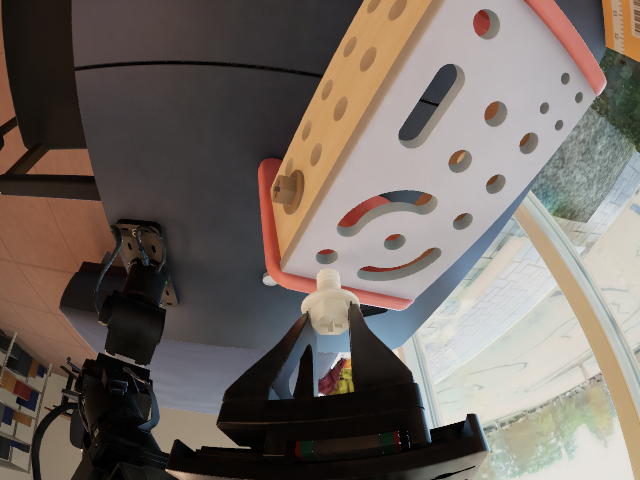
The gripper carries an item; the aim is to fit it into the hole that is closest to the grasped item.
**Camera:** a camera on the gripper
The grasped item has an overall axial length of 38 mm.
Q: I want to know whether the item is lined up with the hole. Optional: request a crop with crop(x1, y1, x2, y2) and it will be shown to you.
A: crop(270, 210, 430, 370)
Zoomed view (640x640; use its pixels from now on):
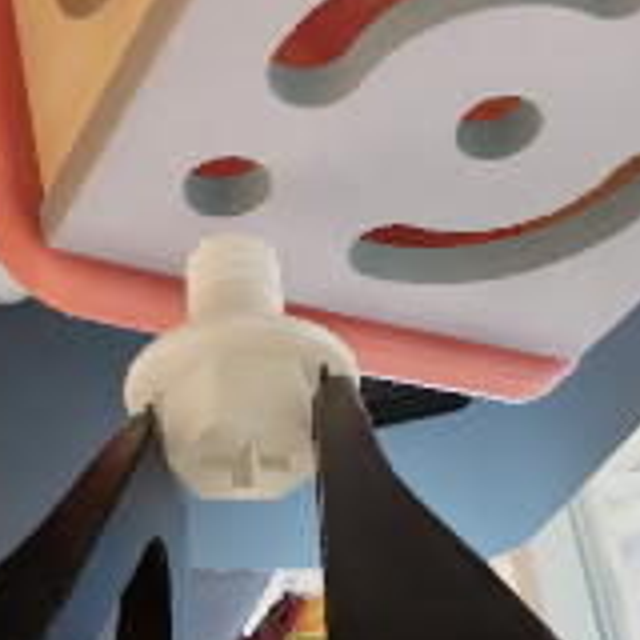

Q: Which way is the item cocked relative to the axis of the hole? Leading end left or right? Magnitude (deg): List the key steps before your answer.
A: Leading end at [233, 255]
30 mm back along its center line: [246, 412]
If it were straight, that would be at [253, 421]
The difference has a component of 5.9 px left
At about 7.16 px/mm, that's 5.9 / 7.16 = 0.8 mm
Its rear end leans asin(0.8 / 30) = 2° that way, so its leading end points right
Final answer: 2° right

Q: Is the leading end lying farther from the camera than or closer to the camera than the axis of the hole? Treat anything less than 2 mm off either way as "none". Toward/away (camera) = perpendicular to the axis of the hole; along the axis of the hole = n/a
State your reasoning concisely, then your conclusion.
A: Leading end at [233, 255], hole at [227, 188]
Gap along the axis ≈ 18.2 mm
Pushed straight in, it lands at [223, 169]
Its miss has a component of 19.4 px closer to the camera
Scale that way ≈ 3.96 px/mm
Offset = 19.4 / 3.96 = 4.9 mm
Final answer: closer

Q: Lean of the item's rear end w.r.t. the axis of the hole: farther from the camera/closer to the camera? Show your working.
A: If it were straight, the item would be seen about 52° from end-on
It's seen about 47° from end-on
Its rear end leans 52 - 47 = 5° closer to the camera, so its leading end points farther from the camera
Final answer: closer
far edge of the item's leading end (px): [236, 282]
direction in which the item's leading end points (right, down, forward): [-0.04, -0.65, 0.76]
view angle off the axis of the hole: 49°
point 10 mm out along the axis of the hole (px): [232, 234]
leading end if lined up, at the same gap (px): [237, 273]
